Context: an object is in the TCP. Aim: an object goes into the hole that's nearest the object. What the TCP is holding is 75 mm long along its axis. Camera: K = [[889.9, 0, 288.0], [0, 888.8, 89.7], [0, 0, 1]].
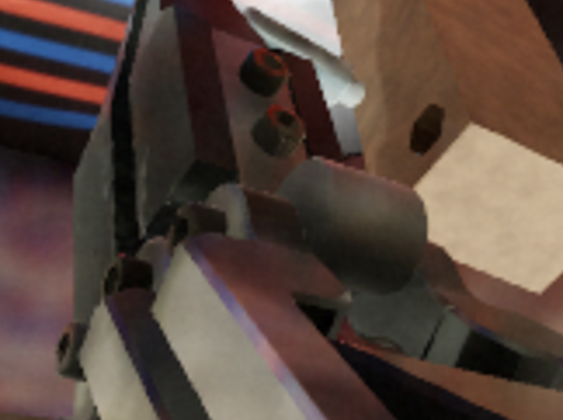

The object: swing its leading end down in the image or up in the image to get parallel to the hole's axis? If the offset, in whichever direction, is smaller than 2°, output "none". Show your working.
Leading end at x=360, y=96
10 mm back along its center line: x=308, y=67
If it were straight, that would be at x=308, y=73
The difference has a component of 4.9 px up in the image
At about 6.23 px/mm, that's 4.9 / 6.23 = 0.8 mm
Its back end leans asin(0.8 / 10) = 5° that way, so its leading end points down in the image
So: Up
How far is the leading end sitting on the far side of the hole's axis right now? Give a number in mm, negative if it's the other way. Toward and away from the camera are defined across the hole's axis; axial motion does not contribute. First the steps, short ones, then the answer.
Leading end at x=360, y=96, hole at x=426, y=129
Gap along the axis ≈ 10.2 mm
Pushed straight in, it lands at x=410, y=119
Its miss has a component of 18.5 px farther from the camera
Scale that way ≈ 2.99 px/mm
Offset = 18.5 / 2.99 = 6.2 mm
So: 6.2
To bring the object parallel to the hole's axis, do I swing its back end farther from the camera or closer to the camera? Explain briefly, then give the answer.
If it were straight, the object would be seen about 65° from end-on
It's seen about 73° from end-on
Its back end leans 73 - 65 = 8° farther from the camera, so its leading end points closer to the camera
So: Closer
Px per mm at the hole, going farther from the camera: 3.1
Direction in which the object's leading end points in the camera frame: [0.85, 0.47, 0.22]
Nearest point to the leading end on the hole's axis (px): x=374, y=105
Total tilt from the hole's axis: 9°
